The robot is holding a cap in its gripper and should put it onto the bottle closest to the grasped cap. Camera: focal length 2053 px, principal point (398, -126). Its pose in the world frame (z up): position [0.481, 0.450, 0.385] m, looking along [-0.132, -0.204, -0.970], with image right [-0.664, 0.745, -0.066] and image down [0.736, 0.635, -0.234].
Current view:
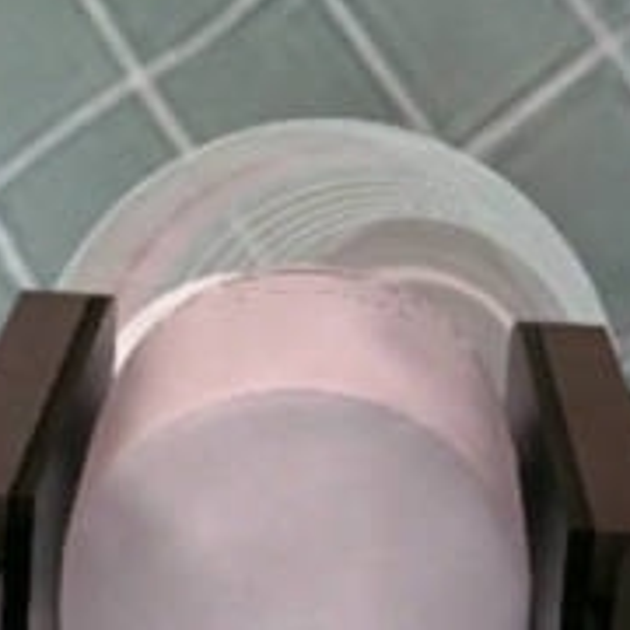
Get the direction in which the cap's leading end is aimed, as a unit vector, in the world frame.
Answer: [-0.25, -0.33, -0.91]

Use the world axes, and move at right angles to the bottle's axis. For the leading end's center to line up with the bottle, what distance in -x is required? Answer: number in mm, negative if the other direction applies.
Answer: -3.0

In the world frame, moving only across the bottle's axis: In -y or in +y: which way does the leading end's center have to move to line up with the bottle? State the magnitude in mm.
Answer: -y, 4.8 mm

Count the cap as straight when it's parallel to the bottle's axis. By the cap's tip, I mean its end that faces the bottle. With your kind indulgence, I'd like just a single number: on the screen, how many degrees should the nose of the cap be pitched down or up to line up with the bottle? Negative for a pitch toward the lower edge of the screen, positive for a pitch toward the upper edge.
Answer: -24°

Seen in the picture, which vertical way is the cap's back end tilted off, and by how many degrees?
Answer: Down, 24°

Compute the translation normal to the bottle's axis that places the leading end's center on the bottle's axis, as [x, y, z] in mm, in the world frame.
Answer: [3.0, -4.8, 0.0]

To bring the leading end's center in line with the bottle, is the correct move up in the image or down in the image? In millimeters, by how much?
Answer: up, 1.0 mm

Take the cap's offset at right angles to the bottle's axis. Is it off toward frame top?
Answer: No

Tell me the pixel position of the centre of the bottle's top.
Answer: (242, 442)

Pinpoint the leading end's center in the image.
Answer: (304, 459)

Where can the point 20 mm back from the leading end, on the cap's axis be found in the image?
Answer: (294, 600)

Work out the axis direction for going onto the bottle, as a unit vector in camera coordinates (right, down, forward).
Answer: [0.07, 0.23, 0.97]

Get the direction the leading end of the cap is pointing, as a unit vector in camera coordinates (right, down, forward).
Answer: [-0.02, -0.18, 0.98]

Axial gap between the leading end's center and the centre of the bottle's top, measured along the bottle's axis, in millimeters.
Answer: Hard to tell when looking along the axis: roughly 4 to 22 mm. A side view would help.

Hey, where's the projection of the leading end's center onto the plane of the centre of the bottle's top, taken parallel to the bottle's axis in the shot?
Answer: (314, 455)

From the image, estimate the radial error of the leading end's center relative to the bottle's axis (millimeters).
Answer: 5.7 mm
